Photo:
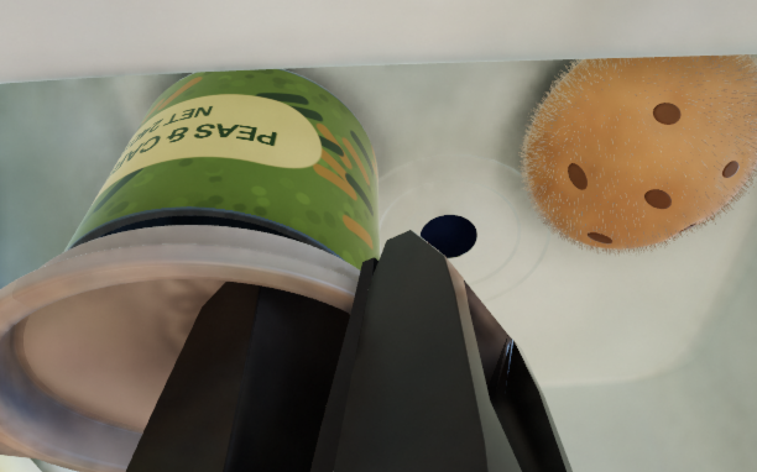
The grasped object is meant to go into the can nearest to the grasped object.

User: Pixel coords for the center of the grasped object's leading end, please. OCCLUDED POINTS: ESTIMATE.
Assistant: (218, 352)

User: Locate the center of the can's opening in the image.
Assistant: (222, 334)

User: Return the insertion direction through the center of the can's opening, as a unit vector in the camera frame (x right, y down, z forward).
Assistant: [-0.04, -0.67, 0.75]

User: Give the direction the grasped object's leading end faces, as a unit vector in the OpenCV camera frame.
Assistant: [-0.10, -0.73, 0.68]

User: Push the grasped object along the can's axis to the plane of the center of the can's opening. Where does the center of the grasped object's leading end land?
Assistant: (236, 280)

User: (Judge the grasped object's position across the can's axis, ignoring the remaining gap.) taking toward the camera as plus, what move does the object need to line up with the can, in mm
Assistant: -16.0 mm

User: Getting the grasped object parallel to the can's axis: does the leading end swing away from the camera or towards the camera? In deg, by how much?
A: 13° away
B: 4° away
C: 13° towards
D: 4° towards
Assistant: B

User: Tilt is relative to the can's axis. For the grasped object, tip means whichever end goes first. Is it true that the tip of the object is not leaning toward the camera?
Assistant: No

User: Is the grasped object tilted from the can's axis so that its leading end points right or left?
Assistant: left
